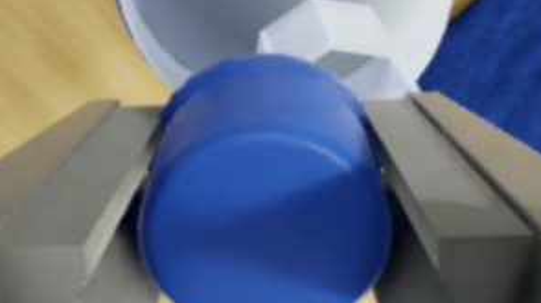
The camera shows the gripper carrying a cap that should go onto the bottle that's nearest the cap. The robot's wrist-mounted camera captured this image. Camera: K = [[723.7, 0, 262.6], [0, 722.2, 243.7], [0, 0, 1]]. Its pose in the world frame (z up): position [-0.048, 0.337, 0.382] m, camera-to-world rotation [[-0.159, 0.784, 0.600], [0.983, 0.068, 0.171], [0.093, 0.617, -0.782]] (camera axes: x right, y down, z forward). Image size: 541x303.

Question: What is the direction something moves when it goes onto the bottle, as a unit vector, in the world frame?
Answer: [0.00, 0.00, -1.00]

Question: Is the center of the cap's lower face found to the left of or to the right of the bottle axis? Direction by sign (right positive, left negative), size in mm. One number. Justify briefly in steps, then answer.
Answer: Leading end at (264, 167), bottle at (341, 119)
Gap along the axis ≈ 14.1 mm
Pushed straight on, it lands at (256, 120)
Its miss has a component of 82.6 px left
Scale that way ≈ 6.15 px/mm
Offset = 82.6 / 6.15 = 13.4 mm
Answer: -13.4

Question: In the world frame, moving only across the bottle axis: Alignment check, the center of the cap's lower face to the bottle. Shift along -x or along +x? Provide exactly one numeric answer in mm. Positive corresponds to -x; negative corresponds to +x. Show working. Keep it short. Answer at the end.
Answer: Move right ≈ 13.4 mm, along [-0.41, 0.91, 0.00]
Move to the far side ≈ 4.3 mm, along [0.91, 0.41, 0.00]
x: 13.4 × -0.41 + 4.3 × 0.91 = -1.6 mm
Answer: 1.6

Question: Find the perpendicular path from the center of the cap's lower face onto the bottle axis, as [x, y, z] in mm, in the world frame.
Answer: [-1.7, 14.0, 0.0]

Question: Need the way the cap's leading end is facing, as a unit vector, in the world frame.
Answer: [0.10, 0.11, -0.99]

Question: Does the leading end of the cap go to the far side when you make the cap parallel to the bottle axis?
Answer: no

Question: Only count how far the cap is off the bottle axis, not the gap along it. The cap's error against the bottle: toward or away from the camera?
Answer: Toward

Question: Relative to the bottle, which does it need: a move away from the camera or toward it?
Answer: away

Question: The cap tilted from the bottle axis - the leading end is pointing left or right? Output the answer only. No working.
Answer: right

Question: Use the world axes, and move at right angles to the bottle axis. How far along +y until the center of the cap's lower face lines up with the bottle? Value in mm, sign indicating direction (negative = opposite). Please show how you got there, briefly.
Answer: Move right ≈ 13.4 mm, along [-0.41, 0.91, 0.00]
Move to the far side ≈ 4.3 mm, along [0.91, 0.41, 0.00]
y: 13.4 × 0.91 + 4.3 × 0.41 = 14.0 mm
Answer: 14.0

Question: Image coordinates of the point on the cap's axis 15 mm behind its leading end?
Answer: (264, 216)

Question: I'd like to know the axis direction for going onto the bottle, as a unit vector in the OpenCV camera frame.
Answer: [-0.09, -0.62, 0.78]

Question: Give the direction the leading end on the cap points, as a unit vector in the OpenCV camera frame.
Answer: [0.00, -0.52, 0.85]

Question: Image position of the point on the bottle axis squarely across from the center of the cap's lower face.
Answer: (358, 165)

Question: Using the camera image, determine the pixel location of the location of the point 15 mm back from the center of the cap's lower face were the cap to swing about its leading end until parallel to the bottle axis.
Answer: (275, 228)
